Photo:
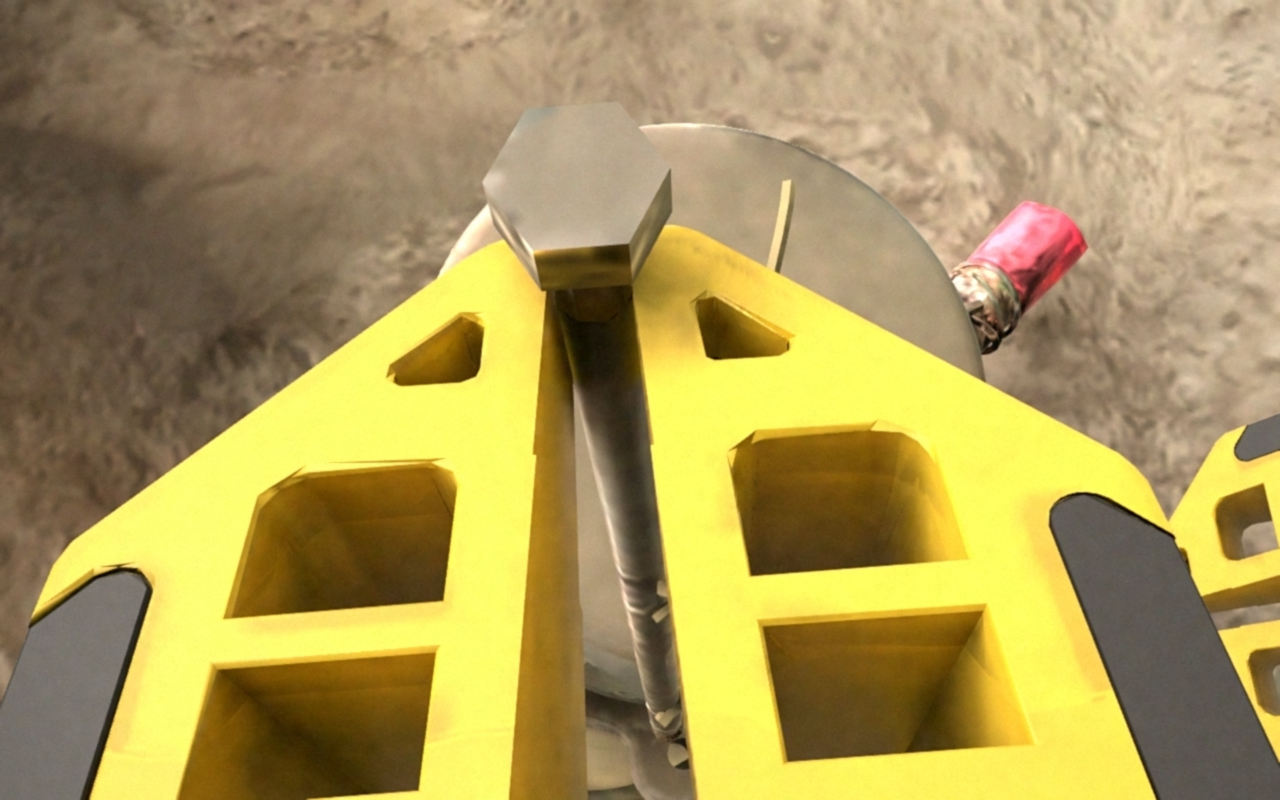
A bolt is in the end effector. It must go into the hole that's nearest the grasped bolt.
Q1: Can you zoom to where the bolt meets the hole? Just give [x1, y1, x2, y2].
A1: [540, 590, 750, 800]
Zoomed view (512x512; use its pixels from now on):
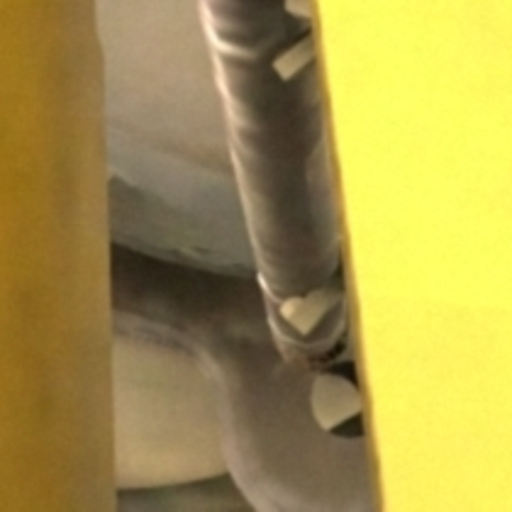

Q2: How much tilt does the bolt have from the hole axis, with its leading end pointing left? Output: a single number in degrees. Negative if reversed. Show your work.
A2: Leading end at [311, 335]
50 mm back along its center line: [285, 187]
If it were straight, that would be at [446, 238]
The difference has a component of 157.1 px left
At about 17.0 px/mm, that's 157.1 / 17.0 = 9.2 mm
Its back end leans asin(9.2 / 50) = 11° that way, so its leading end points right
So: -11

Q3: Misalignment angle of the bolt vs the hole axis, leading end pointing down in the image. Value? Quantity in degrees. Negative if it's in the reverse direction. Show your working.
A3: Leading end at [311, 335]
50 mm back along its center line: [285, 187]
If it were straight, that would be at [446, 238]
The difference has a component of 50.6 px up in the image
At about 17.37 px/mm, that's 50.6 / 17.37 = 2.9 mm
Its back end leans asin(2.9 / 50) = 3° that way, so its leading end points down in the image
So: 3

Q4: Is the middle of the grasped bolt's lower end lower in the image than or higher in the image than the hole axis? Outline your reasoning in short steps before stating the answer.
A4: Leading end at [311, 335], hole at [348, 399]
Gap along the axis ≈ 24.2 mm
Pushed straight in, it lands at [262, 369]
Its miss has a component of 28.2 px up in the image
Scale that way ≈ 13.21 px/mm
Offset = 28.2 / 13.21 = 2.1 mm
So: higher

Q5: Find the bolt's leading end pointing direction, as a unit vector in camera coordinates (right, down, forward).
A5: [0.05, 0.38, 0.92]

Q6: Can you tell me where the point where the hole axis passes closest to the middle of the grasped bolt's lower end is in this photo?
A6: [405, 367]
